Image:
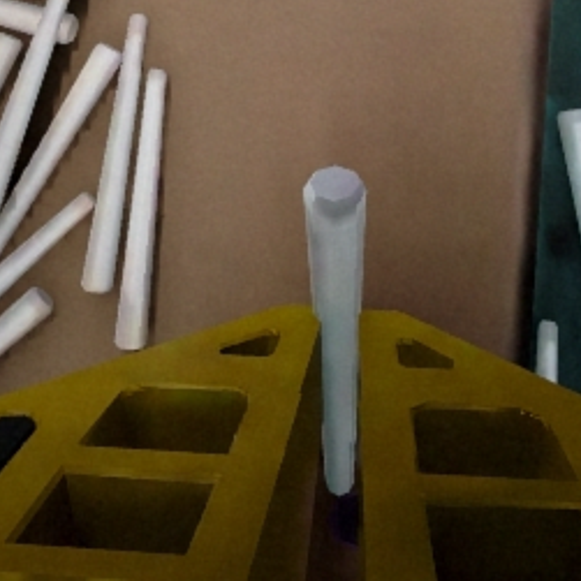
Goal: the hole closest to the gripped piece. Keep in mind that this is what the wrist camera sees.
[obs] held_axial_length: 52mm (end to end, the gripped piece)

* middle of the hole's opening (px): (356, 519)
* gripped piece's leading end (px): (339, 485)
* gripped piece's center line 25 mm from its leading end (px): (337, 361)
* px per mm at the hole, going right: 8.1
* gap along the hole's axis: 0.10 cm
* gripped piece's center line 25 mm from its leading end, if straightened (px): (336, 344)
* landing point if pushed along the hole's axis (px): (339, 490)
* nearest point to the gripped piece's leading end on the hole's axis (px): (356, 514)
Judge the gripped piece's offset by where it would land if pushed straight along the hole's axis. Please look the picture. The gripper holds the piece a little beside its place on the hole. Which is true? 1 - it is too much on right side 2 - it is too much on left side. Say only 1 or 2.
2
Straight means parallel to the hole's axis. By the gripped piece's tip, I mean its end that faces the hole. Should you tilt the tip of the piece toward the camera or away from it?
toward
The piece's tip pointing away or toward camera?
away
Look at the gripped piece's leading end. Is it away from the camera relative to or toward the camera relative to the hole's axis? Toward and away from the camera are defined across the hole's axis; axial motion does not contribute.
away
